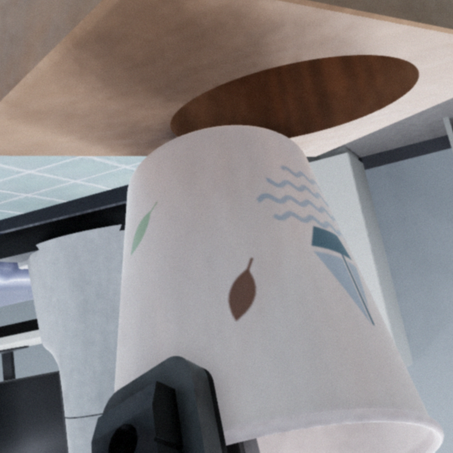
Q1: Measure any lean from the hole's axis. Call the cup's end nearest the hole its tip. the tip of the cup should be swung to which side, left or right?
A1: right
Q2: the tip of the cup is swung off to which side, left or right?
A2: left
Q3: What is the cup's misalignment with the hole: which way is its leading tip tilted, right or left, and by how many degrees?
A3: Left, 2 degrees
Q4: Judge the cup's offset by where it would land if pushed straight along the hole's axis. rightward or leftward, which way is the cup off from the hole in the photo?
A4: leftward
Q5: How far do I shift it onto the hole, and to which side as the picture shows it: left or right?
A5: 24.3 mm to the right
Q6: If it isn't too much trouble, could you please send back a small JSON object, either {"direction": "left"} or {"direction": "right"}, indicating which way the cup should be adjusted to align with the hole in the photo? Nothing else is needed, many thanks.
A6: {"direction": "right"}
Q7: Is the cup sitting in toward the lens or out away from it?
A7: out
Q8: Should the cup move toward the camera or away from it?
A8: toward
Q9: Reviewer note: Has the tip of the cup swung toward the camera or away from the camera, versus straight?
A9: The tip has swung 22° away from the camera.
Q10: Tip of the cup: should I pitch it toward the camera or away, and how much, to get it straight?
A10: Toward, 22°
